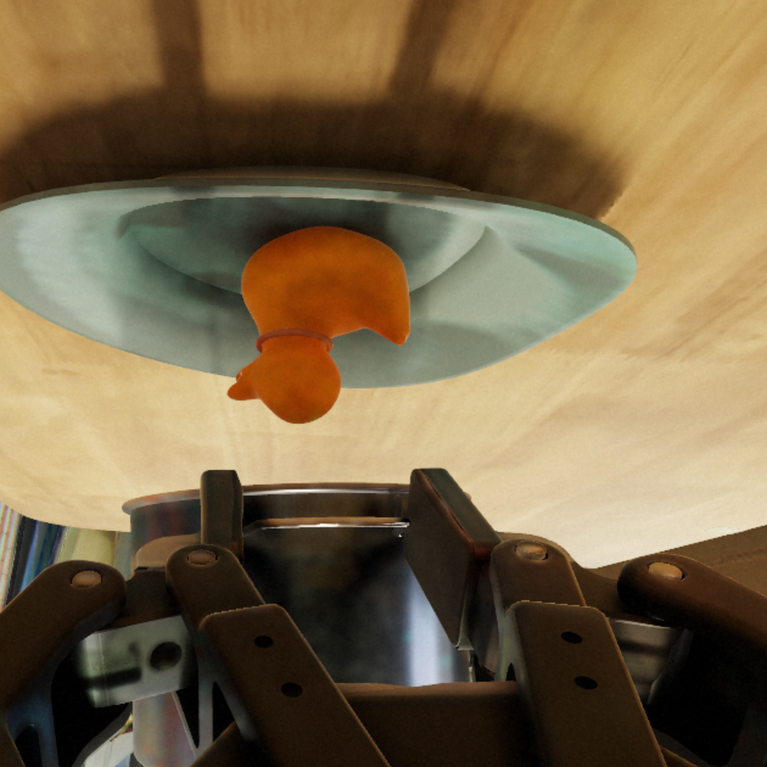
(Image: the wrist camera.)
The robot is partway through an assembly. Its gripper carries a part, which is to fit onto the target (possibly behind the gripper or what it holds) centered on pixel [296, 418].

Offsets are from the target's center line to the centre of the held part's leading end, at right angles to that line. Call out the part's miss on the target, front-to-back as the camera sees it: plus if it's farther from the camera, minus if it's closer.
+6.2 mm
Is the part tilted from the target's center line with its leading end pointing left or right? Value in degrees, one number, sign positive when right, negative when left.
-5.5
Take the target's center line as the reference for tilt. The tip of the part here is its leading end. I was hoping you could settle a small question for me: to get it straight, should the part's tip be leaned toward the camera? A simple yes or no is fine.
No
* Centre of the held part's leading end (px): [291, 502]
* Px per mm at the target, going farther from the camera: 1.1
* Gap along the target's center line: 23.0 mm
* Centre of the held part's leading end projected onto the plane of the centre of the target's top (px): [296, 424]
